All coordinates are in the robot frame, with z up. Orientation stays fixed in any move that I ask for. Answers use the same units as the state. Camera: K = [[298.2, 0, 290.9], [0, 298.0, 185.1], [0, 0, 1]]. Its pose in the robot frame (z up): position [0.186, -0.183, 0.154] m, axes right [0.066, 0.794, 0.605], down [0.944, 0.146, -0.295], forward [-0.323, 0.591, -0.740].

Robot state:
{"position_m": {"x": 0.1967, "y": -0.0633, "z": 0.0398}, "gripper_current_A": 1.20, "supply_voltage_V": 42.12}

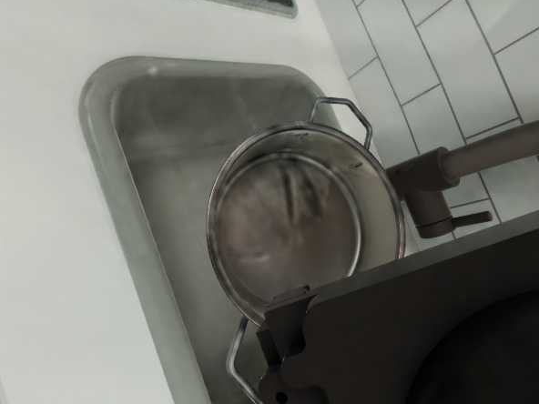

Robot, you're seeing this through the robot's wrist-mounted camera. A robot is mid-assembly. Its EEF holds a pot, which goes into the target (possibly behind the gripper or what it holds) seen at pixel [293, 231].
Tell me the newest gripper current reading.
1.20 A

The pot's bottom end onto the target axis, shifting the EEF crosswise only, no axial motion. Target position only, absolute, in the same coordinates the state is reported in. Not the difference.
{"x": 0.1923, "y": -0.0446, "z": 0.0398}
